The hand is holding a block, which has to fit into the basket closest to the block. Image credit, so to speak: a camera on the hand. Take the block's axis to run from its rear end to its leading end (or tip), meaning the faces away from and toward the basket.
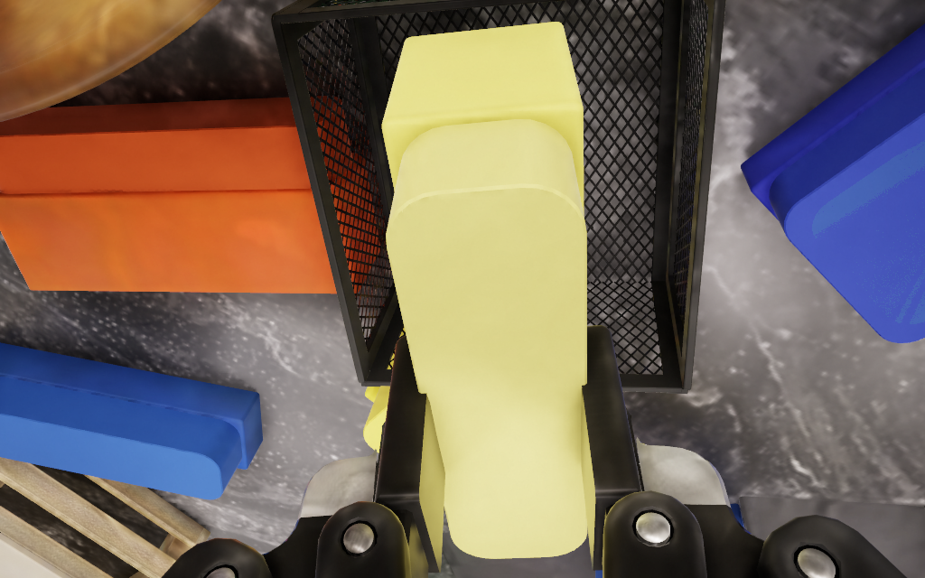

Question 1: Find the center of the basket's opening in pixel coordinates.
(503, 225)
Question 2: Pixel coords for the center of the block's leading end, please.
(501, 229)
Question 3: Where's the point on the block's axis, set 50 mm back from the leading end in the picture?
(505, 383)
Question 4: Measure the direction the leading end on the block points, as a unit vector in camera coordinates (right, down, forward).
[0.03, -0.63, 0.78]
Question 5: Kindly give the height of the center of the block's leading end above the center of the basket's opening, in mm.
11.9 mm
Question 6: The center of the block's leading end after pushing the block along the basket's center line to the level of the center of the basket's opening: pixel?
(506, 207)
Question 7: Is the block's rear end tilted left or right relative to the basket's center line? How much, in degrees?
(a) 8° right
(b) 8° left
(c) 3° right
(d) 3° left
a
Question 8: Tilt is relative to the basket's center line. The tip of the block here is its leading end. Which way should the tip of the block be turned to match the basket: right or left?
Right
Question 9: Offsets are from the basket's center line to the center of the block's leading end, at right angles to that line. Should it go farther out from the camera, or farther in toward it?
Farther out from the camera, 5.0 mm.
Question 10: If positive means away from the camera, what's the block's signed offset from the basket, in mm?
-5.0 mm
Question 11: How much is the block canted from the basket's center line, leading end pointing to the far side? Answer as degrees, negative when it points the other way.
-5
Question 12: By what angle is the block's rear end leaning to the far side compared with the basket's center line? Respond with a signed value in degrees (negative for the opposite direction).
5
